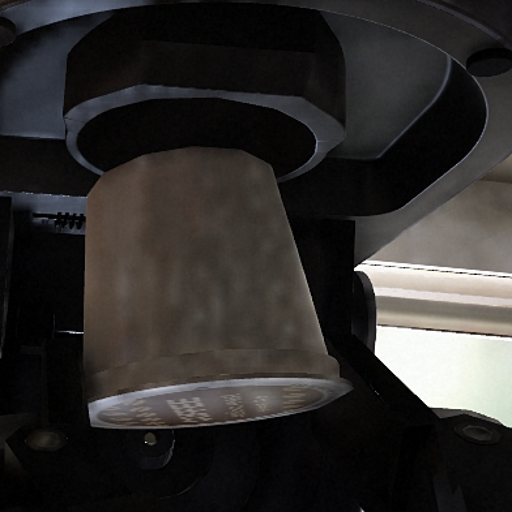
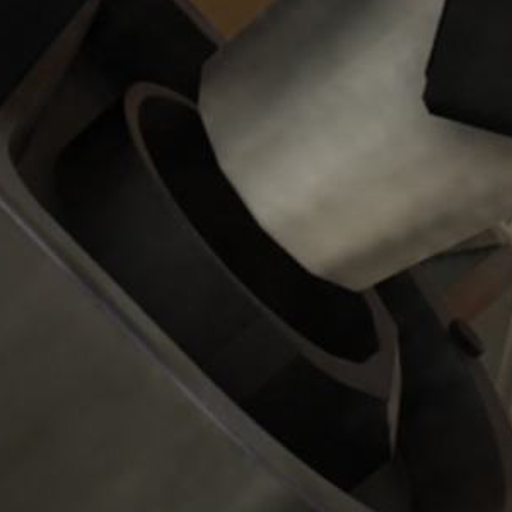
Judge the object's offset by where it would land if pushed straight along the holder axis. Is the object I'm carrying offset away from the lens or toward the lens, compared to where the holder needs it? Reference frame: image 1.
It's offset away from the lens.
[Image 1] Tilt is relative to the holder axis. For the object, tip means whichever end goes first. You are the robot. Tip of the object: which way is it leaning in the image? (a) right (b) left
b
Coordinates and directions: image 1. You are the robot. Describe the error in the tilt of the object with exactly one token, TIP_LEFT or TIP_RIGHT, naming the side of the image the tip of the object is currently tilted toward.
TIP_LEFT
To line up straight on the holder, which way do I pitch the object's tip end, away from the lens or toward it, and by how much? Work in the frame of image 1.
Toward the lens, 2°
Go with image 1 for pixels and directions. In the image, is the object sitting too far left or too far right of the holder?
Left
